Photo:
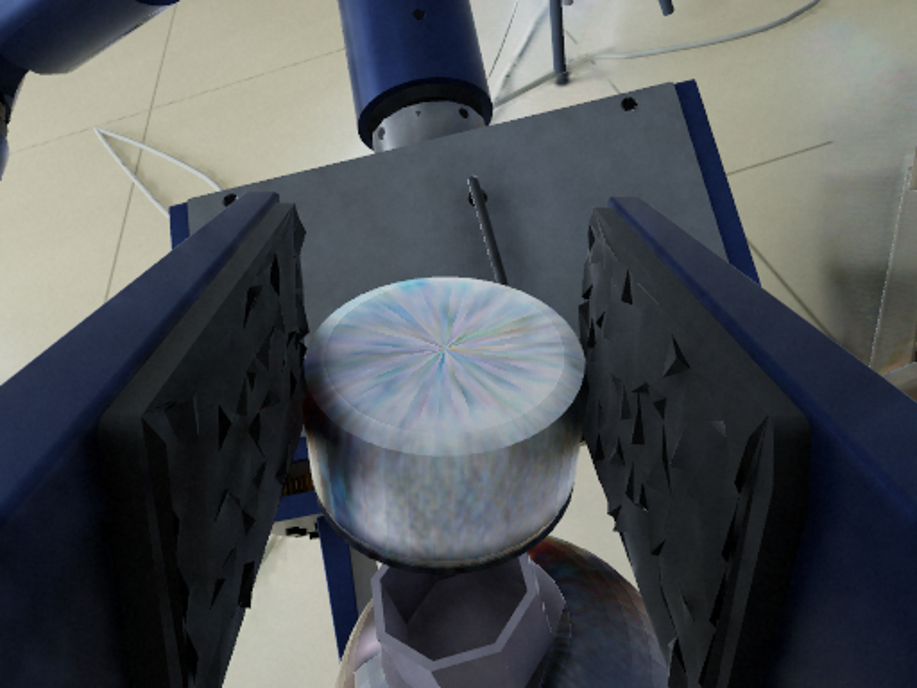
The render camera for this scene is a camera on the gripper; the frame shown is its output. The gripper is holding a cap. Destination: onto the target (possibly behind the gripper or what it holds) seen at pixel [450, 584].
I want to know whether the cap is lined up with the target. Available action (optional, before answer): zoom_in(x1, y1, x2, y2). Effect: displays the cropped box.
zoom_in(230, 208, 710, 688)
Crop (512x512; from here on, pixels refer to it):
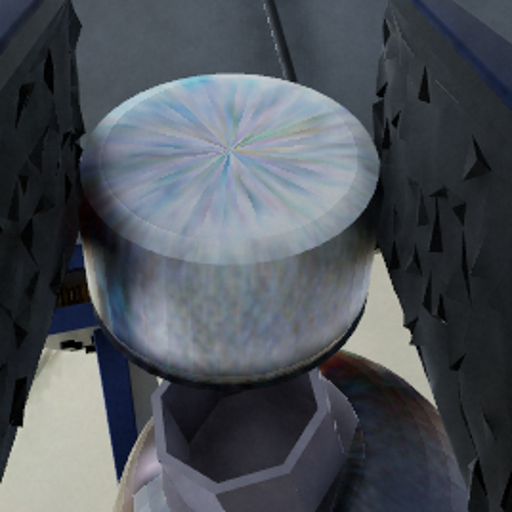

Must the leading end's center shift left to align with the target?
yes

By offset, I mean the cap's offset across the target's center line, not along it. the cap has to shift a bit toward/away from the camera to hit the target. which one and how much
away, 4 mm

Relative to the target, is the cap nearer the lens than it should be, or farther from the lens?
Nearer
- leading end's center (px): (229, 273)
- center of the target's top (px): (236, 401)
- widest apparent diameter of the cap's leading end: 278 px
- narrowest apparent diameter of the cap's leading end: 207 px
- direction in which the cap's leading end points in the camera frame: [0.00, 0.78, 0.62]
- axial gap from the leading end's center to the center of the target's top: 31 mm
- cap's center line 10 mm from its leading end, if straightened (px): (207, 216)
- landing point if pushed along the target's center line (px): (281, 408)
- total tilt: 14.1 degrees
